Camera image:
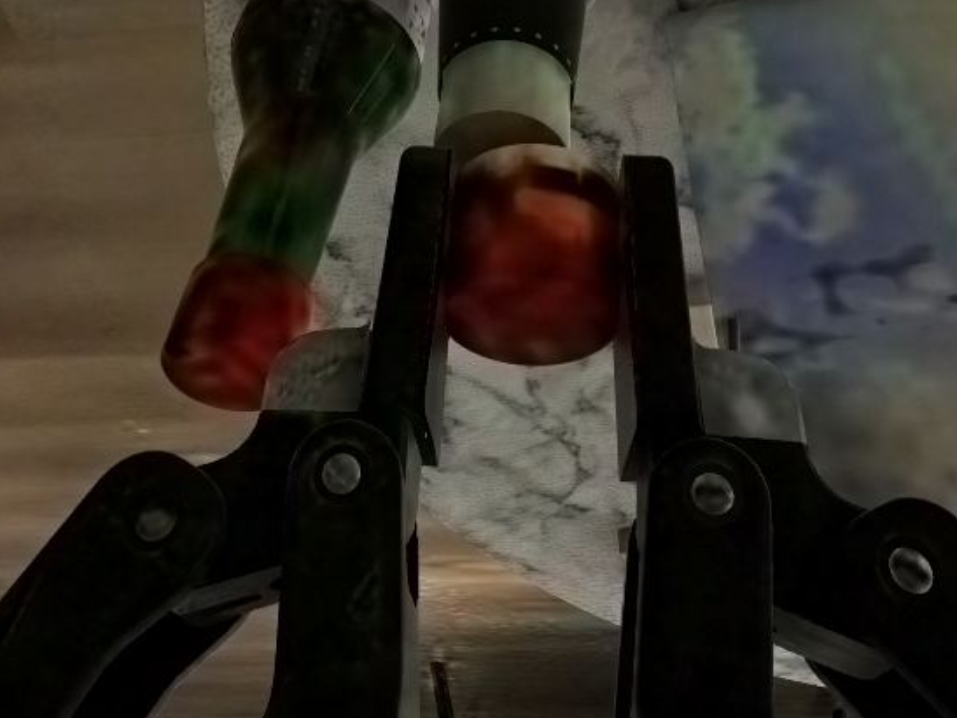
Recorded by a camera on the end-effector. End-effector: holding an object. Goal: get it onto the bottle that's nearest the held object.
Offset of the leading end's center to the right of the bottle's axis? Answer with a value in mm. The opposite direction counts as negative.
5.4
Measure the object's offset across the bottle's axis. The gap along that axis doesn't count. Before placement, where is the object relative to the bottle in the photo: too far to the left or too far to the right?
It's too far to the right.
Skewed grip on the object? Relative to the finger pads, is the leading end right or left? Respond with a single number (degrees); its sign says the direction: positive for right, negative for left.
1
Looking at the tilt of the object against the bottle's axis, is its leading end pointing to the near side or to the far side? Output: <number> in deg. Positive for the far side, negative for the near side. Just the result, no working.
-6
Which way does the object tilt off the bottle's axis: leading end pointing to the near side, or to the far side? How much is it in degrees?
6° to the near side
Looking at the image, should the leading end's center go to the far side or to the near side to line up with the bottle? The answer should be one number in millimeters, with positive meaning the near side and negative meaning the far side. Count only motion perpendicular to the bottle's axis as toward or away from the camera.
-0.5
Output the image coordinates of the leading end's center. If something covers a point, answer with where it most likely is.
[535, 201]
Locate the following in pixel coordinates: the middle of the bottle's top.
[500, 164]
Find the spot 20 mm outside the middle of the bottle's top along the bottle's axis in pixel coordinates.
[493, 265]
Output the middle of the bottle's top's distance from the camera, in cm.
14.0 cm
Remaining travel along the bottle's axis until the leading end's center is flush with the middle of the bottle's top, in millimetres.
7.9 mm
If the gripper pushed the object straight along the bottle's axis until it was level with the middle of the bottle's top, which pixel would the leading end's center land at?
[536, 164]
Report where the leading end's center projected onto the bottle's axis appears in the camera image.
[497, 201]
